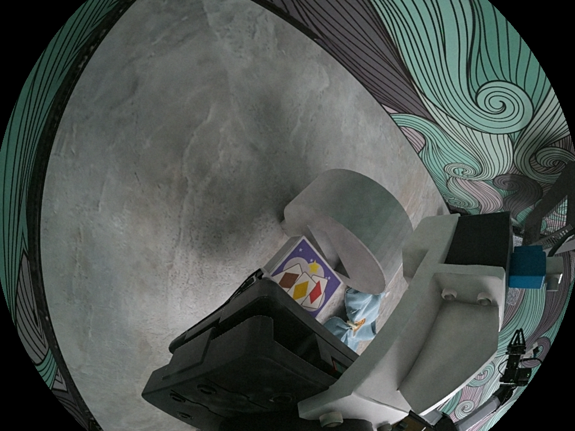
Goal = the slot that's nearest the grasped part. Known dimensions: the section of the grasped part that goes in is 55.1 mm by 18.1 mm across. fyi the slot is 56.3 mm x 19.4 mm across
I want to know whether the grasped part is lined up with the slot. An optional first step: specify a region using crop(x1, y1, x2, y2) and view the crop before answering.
crop(270, 210, 370, 310)
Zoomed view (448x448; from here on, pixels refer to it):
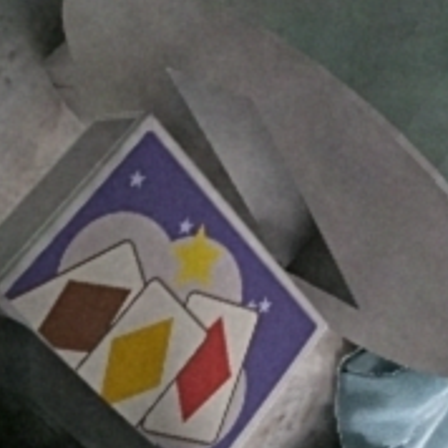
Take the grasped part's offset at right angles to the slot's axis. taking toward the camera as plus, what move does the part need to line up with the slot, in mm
+14 mm
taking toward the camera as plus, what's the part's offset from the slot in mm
-14 mm
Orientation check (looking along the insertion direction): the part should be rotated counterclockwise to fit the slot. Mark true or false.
False
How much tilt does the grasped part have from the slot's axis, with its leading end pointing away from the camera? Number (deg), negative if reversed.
6
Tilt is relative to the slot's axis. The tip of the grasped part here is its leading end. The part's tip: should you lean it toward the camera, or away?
toward
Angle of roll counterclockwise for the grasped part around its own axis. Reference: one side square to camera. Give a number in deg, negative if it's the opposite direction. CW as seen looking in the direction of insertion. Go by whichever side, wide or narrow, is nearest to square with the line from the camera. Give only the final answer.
-29
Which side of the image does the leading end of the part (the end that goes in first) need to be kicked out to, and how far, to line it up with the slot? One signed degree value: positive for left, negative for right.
-4°
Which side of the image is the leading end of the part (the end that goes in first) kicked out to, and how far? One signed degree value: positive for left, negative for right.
4°
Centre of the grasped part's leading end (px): (218, 221)
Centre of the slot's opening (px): (271, 199)
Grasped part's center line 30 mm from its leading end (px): (113, 350)
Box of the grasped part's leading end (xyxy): [98, 106, 332, 322]
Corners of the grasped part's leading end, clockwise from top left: (98, 111), (151, 106), (332, 322), (271, 310)
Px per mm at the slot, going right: 6.0
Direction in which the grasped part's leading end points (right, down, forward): [0.64, -0.65, 0.41]
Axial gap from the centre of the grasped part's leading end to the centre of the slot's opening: 5 mm
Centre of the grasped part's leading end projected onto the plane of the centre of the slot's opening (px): (236, 201)
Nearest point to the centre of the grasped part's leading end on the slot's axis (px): (253, 220)
